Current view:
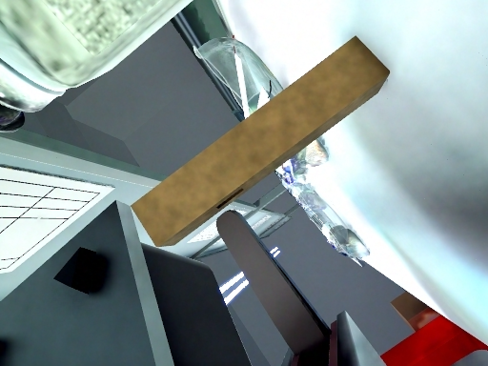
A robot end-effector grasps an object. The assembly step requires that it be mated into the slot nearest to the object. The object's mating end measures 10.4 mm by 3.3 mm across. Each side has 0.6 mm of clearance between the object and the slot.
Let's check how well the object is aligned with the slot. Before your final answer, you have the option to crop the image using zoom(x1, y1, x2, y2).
zoom(140, 130, 300, 290)
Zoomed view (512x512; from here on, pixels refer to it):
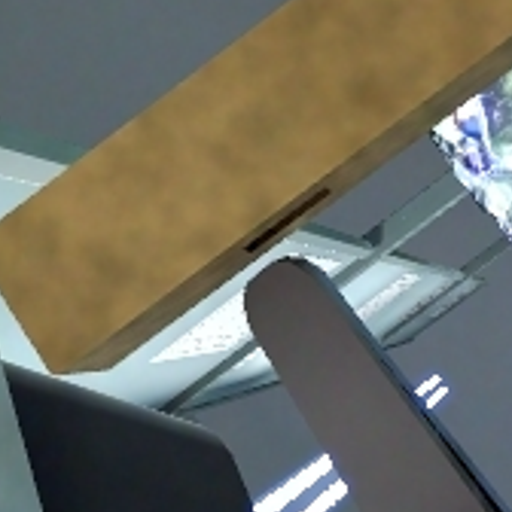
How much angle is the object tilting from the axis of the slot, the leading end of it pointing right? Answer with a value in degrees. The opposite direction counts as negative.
0
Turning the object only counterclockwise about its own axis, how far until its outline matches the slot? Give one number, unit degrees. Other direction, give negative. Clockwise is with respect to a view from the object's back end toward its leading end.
-20
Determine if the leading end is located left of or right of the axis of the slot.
left
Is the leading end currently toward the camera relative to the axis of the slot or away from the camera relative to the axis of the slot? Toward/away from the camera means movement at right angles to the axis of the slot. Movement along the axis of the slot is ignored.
toward
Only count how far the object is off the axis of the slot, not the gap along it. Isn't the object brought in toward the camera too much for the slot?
Yes
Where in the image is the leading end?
[266, 269]
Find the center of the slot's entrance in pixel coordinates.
[287, 220]
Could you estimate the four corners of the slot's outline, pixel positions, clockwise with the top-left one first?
[241, 250], [325, 186], [332, 192], [250, 253]
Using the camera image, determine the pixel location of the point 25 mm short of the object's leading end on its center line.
[404, 466]
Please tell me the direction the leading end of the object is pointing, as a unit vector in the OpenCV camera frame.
[-0.58, -0.78, 0.23]
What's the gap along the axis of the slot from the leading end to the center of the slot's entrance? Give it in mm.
3.7 mm
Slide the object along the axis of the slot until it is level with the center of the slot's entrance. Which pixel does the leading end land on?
[247, 242]
